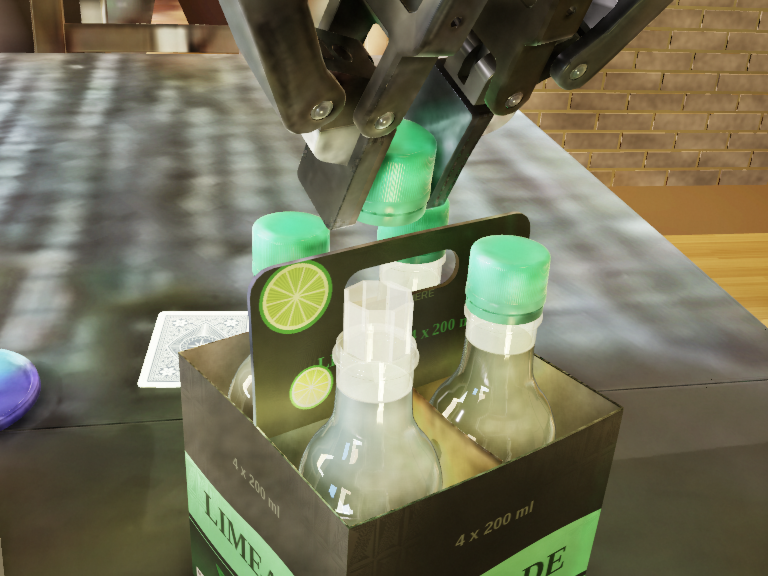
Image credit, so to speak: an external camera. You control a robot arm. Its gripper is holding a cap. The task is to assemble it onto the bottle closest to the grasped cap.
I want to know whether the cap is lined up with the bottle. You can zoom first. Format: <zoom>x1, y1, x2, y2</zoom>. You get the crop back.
<zoom>270, 110, 500, 340</zoom>
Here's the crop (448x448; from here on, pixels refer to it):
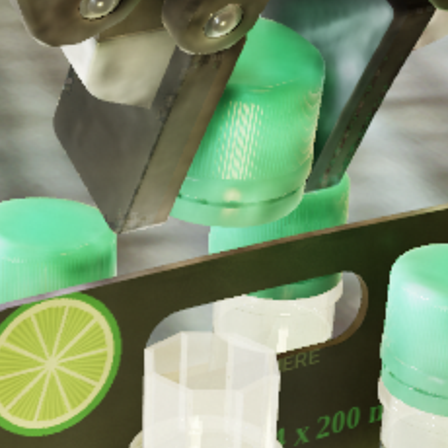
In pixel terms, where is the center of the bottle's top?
(211, 362)
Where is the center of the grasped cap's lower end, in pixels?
(214, 181)
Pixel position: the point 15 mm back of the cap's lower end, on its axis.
(227, 85)
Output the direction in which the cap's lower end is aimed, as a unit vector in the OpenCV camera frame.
[-0.13, 0.81, 0.57]
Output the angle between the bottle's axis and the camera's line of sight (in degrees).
62.2°
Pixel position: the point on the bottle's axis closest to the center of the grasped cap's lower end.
(219, 186)
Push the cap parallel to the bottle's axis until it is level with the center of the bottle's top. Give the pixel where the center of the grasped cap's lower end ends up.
(206, 355)
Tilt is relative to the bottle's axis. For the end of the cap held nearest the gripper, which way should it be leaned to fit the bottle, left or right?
left
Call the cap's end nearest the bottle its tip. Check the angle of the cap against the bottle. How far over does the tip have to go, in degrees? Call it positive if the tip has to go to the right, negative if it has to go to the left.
+4.8°
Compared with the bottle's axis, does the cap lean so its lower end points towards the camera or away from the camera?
away
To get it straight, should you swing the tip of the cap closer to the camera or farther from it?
closer
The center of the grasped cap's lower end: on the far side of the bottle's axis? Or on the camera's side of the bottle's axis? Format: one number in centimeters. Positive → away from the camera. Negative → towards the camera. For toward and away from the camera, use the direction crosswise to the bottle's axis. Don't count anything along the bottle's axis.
0.20
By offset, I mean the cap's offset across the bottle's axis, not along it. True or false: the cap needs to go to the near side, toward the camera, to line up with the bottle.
True
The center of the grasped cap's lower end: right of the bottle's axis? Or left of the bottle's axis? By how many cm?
left, 0.08 cm
